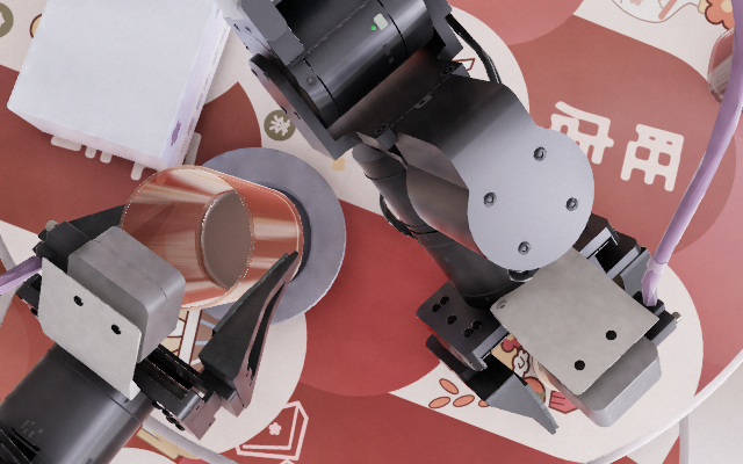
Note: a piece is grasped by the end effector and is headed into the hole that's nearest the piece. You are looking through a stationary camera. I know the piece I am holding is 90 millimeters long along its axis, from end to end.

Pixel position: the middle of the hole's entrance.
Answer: (255, 236)

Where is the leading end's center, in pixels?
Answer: (251, 240)

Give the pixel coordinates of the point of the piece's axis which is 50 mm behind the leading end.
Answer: (218, 239)

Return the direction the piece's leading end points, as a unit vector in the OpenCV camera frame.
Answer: [0.21, 0.03, 0.98]

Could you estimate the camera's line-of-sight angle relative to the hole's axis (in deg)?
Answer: 7°

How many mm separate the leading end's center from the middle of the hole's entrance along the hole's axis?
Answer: Can't tell exactly from nearly end-on: about 0 to 21 mm. A look from the side would help.

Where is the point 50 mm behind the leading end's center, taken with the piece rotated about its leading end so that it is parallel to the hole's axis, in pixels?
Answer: (244, 232)

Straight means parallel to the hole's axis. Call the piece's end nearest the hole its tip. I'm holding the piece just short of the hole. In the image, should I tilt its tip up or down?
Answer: Down

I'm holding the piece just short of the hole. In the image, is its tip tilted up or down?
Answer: Up

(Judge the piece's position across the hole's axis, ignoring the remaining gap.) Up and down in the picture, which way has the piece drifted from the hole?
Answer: Down

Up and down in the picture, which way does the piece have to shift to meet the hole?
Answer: Up

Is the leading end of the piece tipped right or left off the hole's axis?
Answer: Right

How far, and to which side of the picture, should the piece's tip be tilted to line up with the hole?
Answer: 16° to the left
